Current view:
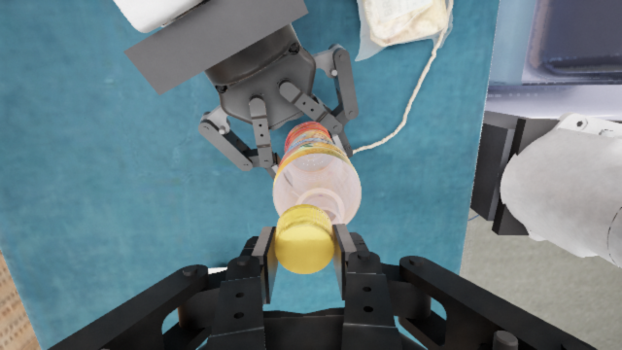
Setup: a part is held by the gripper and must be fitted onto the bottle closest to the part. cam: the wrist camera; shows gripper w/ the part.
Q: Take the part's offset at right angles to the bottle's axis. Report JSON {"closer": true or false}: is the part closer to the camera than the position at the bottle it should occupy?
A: {"closer": true}
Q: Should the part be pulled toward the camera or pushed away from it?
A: pushed
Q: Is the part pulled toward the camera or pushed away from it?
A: pulled
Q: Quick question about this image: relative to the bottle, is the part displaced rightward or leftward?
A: It's displaced leftward.
